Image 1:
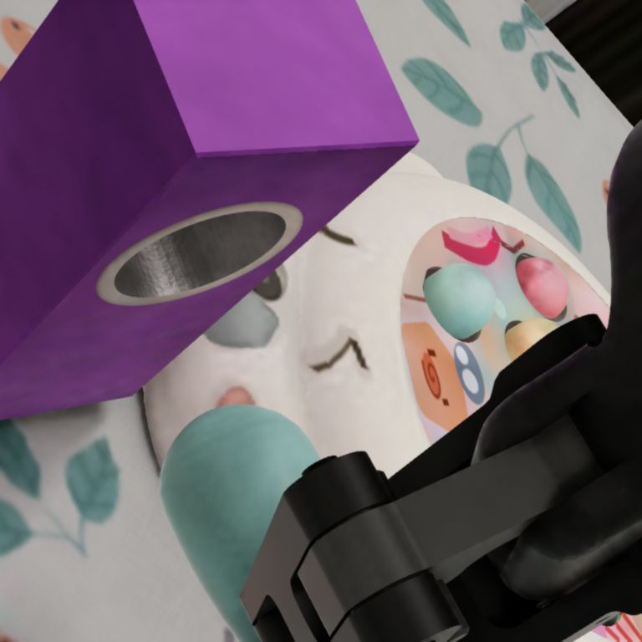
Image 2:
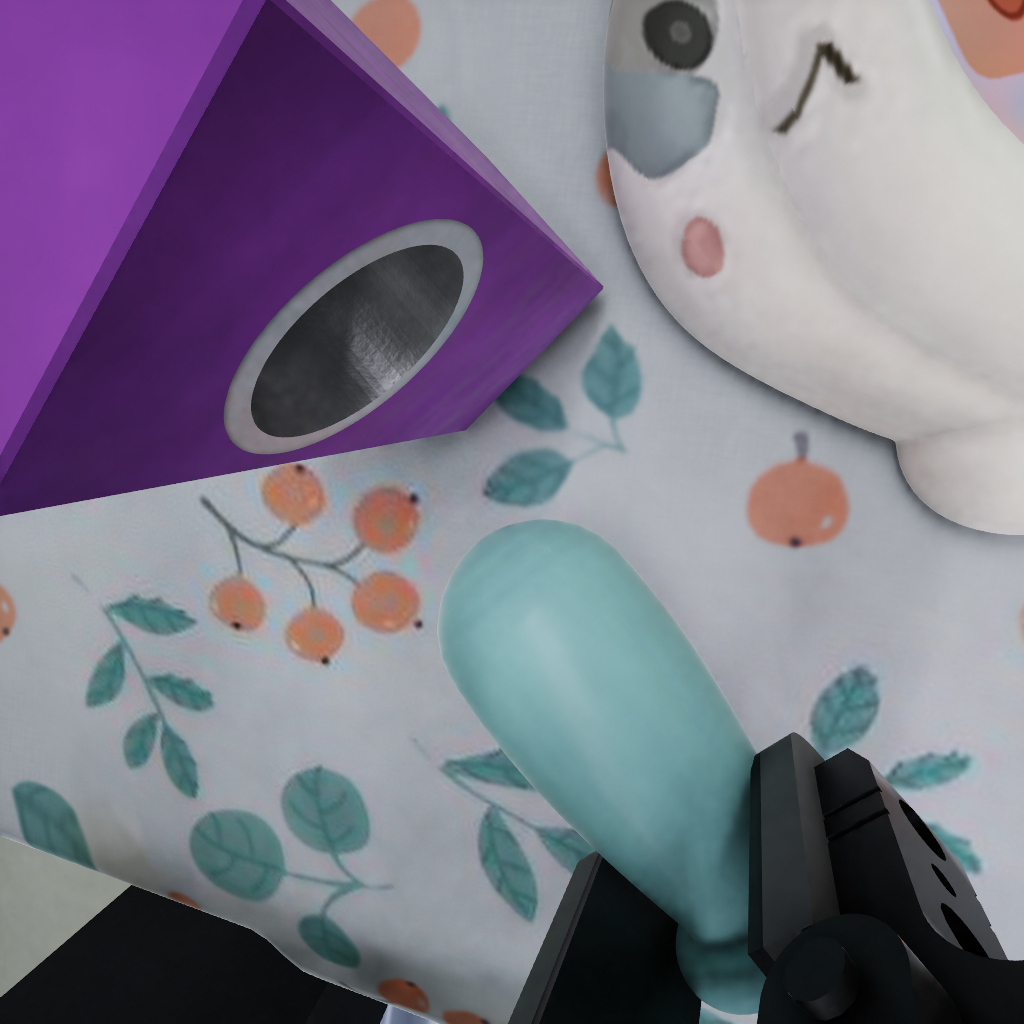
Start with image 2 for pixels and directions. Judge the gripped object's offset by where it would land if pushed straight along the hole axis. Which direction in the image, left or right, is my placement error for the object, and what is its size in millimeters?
Left, 6.0 mm
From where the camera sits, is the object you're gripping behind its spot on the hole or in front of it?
Behind
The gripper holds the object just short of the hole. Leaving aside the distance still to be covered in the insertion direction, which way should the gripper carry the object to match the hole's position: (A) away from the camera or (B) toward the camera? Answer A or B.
B
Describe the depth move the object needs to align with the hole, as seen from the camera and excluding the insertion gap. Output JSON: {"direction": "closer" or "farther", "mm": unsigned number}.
{"direction": "closer", "mm": 9.5}
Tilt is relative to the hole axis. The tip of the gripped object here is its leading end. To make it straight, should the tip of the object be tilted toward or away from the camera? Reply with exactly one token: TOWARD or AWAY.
TOWARD
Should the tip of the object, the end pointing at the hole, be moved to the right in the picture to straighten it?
No
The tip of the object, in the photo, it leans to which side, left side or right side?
right
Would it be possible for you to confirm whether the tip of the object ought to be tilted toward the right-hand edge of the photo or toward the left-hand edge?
It ought to be tilted toward the left-hand edge.
